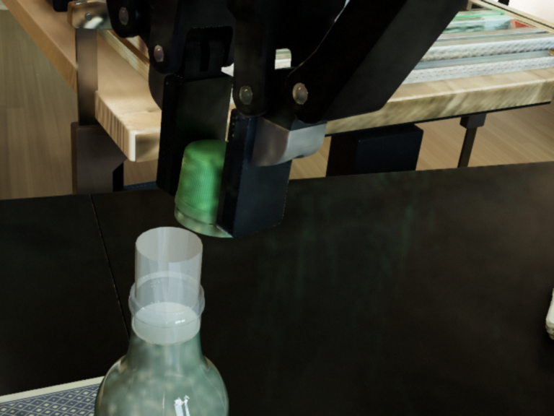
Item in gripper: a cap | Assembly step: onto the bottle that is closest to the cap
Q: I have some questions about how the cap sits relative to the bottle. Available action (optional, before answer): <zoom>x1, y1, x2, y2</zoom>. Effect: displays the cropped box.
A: <zoom>70, 100, 310, 340</zoom>
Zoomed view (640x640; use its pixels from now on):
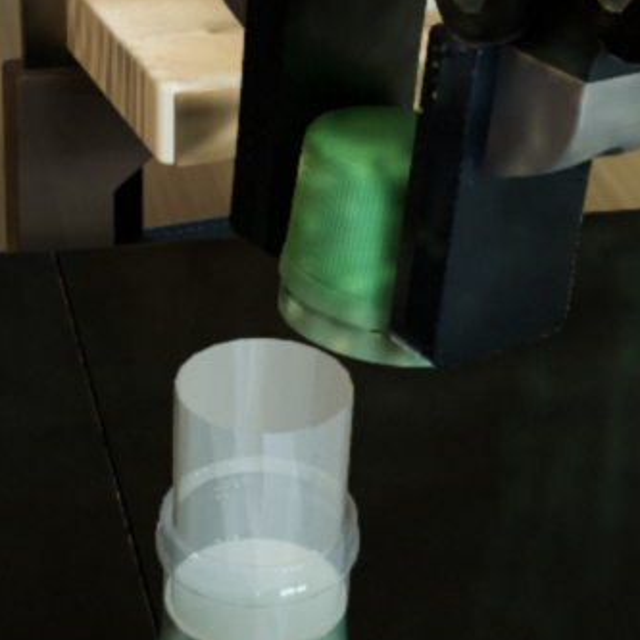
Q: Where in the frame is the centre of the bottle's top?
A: (264, 383)
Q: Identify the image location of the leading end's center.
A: (383, 318)
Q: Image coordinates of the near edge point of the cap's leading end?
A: (384, 366)
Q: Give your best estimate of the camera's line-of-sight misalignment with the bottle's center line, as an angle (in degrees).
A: 57°
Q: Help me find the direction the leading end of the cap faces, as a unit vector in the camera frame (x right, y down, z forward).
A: [-0.20, 0.90, 0.39]
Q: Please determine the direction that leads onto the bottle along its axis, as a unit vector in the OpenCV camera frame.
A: [-0.10, 0.87, 0.49]
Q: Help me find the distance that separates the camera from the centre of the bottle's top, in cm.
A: 23.6 cm
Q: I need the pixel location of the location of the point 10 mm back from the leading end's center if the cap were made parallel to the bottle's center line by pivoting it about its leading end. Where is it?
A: (388, 244)
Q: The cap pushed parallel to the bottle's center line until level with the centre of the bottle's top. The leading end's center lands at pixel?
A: (378, 377)
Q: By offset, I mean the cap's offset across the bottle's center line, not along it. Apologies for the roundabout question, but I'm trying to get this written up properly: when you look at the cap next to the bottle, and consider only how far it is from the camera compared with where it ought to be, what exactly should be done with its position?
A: Move it closer to the camera
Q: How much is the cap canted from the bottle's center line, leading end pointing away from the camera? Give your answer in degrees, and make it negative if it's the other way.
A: -5
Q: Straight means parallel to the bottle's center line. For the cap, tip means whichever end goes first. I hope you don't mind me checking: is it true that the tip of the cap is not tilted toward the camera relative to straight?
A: No
